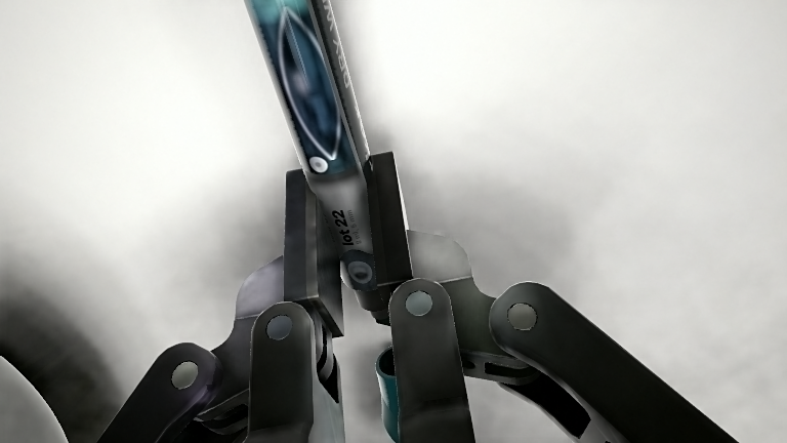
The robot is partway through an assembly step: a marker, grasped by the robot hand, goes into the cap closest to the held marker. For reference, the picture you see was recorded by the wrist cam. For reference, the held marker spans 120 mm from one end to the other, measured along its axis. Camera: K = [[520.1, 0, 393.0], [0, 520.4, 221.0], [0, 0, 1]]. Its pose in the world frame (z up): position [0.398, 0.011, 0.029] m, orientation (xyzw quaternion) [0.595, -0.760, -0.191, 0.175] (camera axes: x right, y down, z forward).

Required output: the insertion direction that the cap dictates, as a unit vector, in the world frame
[-1.00, -0.01, 0.02]
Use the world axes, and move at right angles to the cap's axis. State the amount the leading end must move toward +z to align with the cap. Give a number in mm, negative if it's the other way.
-2
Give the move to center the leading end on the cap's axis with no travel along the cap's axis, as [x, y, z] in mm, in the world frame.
[-0.1, 1.0, -2.2]
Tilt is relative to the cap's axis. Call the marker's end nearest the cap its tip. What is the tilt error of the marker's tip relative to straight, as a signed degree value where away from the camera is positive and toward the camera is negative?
+12°
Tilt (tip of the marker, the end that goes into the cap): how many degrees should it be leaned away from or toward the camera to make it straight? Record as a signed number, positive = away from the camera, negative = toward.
-12°
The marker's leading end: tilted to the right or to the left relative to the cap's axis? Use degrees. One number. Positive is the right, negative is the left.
-1
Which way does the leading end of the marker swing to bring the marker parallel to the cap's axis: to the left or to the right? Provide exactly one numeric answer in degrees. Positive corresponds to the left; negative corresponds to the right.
-1
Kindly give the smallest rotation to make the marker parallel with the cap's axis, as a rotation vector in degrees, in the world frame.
[0, 12, 3]
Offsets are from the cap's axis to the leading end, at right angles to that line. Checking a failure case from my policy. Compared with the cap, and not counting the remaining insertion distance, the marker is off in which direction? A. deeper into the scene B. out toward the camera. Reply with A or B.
B
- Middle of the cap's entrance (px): (398, 360)
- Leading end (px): (388, 322)
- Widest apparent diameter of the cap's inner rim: 41 px
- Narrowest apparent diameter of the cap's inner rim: 29 px
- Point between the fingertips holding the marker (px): (349, 185)
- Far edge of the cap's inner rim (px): (394, 347)
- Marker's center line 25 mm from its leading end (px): (371, 267)
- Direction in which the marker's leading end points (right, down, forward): [0.18, 0.75, 0.64]
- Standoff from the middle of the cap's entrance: 18 mm
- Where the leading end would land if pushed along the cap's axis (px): (401, 364)
